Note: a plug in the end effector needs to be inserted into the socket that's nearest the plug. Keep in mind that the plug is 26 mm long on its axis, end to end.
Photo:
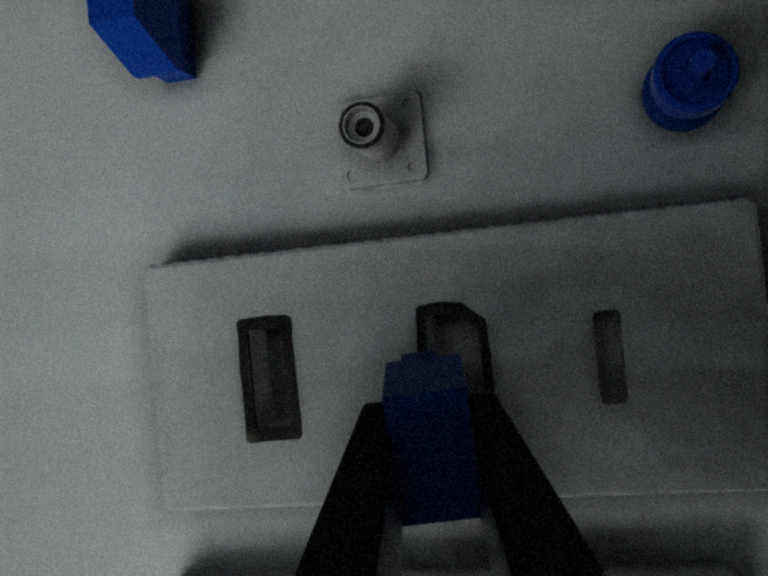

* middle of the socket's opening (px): [453, 362]
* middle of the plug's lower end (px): [430, 394]
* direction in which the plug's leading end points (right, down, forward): [0.04, -0.23, 0.97]
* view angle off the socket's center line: 10°

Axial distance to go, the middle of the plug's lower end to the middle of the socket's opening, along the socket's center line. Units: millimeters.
Unclear from nearly end-on: roughly 0 to 10 mm. A look from the side would settle it.
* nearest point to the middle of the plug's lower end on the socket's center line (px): [450, 365]
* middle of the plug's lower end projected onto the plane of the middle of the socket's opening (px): [433, 391]

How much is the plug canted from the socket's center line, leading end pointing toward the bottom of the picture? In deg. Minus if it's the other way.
-13

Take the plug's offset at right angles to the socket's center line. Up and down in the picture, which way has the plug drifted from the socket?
Down

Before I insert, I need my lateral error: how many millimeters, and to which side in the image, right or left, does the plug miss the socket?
3.7 mm, left

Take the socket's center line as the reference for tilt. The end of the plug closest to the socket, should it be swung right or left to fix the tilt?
It should be swung right.

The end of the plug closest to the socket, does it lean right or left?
It leans left.
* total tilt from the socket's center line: 17°
